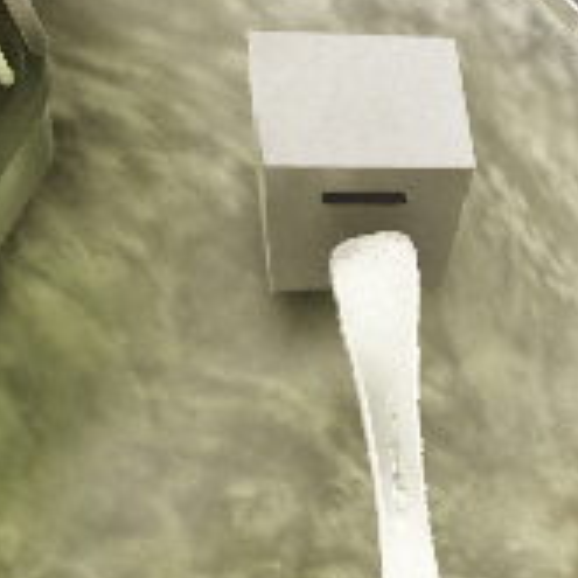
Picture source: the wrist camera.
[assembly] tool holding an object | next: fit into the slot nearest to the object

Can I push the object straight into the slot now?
Not yet. Tilt the object's tail end 20° away from the viewer, pivoting on its leading end. Turn it 14° clockwise, as seen from its tail end. Shift the object 2.6 mm away from the viewer. Then push it straight in.
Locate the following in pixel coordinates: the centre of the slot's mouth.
(365, 198)
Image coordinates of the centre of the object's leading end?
(369, 238)
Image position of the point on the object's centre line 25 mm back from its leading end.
(377, 301)
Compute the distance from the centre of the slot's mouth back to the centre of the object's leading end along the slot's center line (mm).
13.5
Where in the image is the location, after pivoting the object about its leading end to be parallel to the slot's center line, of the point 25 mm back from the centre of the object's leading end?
(382, 328)
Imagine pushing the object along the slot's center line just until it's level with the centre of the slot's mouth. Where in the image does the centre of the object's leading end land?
(363, 190)
